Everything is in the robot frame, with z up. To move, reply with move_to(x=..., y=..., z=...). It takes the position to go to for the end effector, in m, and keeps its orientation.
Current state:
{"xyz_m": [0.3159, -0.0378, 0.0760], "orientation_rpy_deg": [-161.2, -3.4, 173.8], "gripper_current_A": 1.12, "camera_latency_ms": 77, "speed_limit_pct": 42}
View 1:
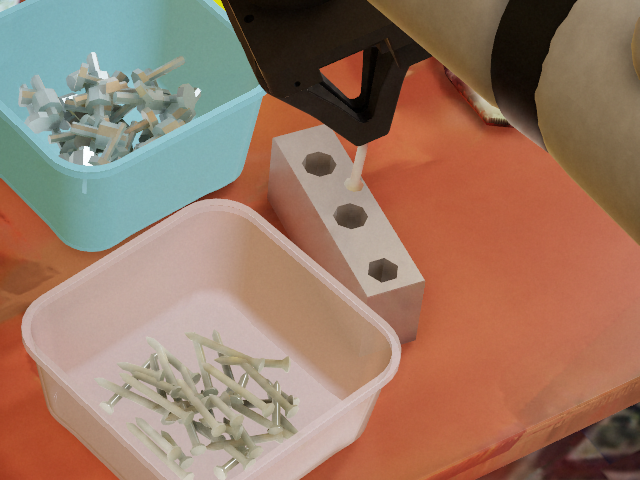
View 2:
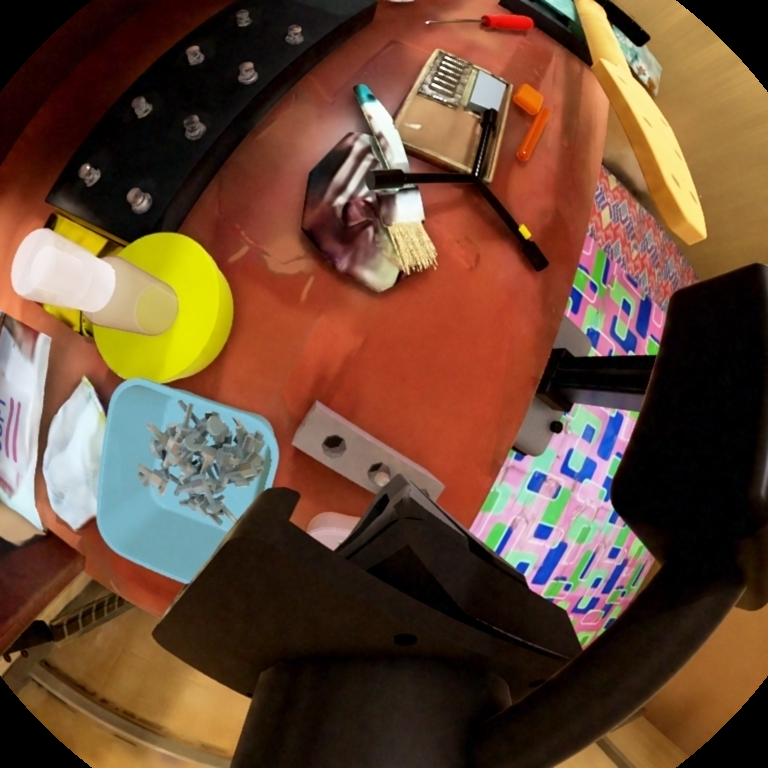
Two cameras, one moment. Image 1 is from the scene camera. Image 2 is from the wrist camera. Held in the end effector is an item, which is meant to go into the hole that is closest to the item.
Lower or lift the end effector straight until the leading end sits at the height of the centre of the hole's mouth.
move_to(x=0.3159, y=-0.0378, z=0.0614)
